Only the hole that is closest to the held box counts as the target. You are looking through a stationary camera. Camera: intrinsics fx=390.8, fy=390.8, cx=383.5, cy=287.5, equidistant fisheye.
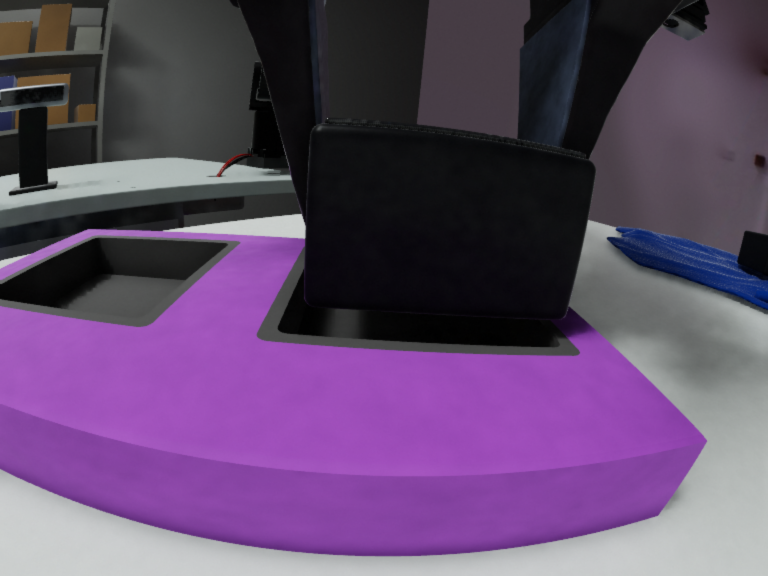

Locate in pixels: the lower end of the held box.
(424, 272)
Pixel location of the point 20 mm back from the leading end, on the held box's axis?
(434, 184)
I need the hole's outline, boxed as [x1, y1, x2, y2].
[275, 248, 563, 347]
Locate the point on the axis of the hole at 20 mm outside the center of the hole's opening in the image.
(422, 198)
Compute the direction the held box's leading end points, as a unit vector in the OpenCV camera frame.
[-0.09, 0.93, 0.35]
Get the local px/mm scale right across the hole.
4.5
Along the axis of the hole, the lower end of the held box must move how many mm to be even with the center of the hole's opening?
3.0 mm
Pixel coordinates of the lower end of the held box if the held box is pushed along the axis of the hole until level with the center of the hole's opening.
(422, 284)
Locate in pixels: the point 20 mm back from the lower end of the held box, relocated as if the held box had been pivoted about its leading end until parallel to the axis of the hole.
(435, 184)
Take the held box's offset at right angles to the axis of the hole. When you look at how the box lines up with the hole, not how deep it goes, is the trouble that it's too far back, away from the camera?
Yes
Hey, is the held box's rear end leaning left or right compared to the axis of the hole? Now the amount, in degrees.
1° left
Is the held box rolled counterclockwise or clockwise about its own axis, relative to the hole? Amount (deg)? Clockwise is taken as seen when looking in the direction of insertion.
0°
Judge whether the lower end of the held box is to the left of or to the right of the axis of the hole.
right
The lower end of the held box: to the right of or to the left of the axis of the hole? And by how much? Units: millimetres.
2.4 mm right
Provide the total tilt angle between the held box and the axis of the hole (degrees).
1
